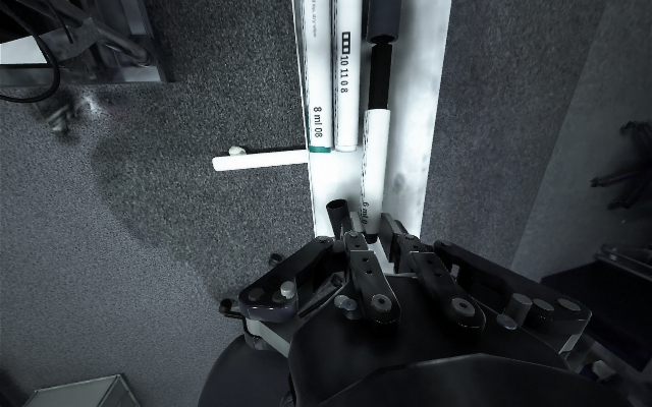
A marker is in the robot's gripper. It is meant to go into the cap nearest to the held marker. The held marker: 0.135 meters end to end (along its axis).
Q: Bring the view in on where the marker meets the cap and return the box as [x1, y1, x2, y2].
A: [320, 10, 430, 120]
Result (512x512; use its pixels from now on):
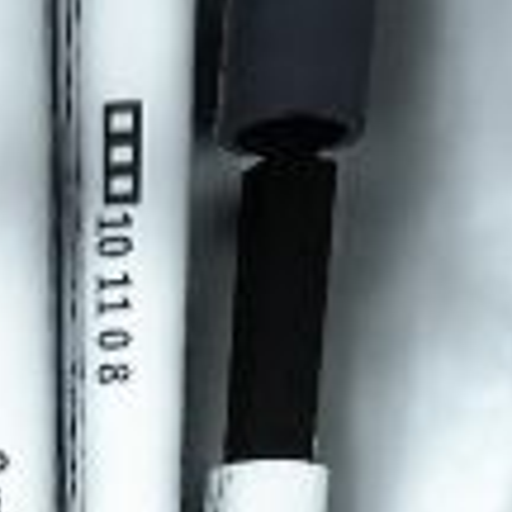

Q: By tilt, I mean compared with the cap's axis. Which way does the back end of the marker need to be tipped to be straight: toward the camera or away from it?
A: The back end needs to be tipped away from the camera.

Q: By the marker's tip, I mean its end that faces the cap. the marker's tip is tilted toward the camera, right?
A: no

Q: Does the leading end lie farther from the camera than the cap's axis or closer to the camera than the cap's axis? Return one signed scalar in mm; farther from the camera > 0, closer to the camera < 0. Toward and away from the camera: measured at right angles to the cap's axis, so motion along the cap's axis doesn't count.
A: 2.5

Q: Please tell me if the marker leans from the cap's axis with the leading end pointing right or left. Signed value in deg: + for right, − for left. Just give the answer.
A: -2

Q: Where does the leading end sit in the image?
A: (289, 176)

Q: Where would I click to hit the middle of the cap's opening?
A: (290, 133)

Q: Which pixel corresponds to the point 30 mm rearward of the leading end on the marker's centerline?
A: (272, 410)

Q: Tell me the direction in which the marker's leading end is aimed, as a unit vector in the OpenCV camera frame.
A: [0.02, -0.97, -0.24]

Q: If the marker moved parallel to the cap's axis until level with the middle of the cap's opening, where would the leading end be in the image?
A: (292, 139)
